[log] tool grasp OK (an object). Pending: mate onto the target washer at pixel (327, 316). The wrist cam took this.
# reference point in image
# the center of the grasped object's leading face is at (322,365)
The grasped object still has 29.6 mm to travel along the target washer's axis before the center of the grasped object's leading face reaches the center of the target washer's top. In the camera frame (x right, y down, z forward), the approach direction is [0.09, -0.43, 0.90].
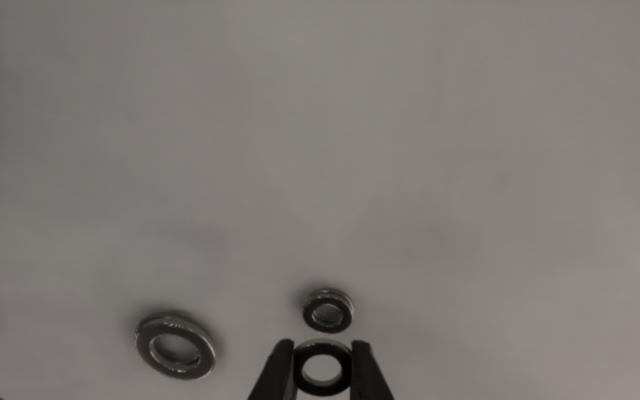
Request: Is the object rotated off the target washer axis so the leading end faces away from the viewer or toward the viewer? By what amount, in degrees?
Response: 8° away

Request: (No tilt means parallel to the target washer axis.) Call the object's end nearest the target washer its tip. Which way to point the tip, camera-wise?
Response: Toward the camera.

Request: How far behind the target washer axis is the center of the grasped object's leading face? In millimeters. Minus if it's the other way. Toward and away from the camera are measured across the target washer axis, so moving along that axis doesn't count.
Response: -11
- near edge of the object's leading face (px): (324,337)
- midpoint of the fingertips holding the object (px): (322,354)
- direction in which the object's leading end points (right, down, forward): [0.01, -0.31, 0.95]
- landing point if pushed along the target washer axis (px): (329,294)
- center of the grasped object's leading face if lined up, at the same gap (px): (320,390)
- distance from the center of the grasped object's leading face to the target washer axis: 11 mm
